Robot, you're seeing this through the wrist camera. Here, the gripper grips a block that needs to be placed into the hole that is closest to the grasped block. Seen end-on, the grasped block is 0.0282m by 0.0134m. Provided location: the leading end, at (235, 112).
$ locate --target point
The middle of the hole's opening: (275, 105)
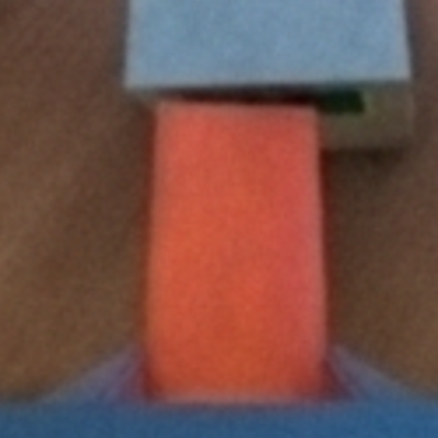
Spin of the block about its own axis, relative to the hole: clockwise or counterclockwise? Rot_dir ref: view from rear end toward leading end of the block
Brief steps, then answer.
Across its leading end, its midline runs from (158, 110) to (312, 115)
Matched to the hole, that would run from (161, 114) to (312, 111)
So it's rolled about 13° clockwise
Answer: Clockwise

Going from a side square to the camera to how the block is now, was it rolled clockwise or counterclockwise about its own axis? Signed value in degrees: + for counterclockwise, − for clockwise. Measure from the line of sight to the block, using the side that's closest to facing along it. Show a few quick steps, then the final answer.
Across its leading end, its midline runs from (158, 110) to (312, 115)
Square to the camera, that would run from (159, 111) to (312, 114)
So it's rolled about 2° clockwise
Answer: -2

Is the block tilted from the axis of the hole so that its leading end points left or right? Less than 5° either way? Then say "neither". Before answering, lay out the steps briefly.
Leading end at (235, 112)
30 mm back along its center line: (234, 303)
If it were straight, that would be at (235, 303)
The difference has a component of 0.4 px left
At about 6.09 px/mm, that's 0.4 / 6.09 = 0.1 mm
Its rear end leans asin(0.1 / 30) = 0° that way
Answer: neither

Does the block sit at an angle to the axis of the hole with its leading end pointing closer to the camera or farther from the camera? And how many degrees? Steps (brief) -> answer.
If it were straight, the block would be seen about 78° from end-on
It's seen about 77° from end-on
Its rear end leans 78 - 77 = 1° closer to the camera, so its leading end points farther from the camera
Answer: Farther, 1°
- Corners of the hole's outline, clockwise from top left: (179, 95), (360, 90), (366, 113), (200, 117)
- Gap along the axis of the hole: 2.8 mm
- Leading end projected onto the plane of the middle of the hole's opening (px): (235, 97)
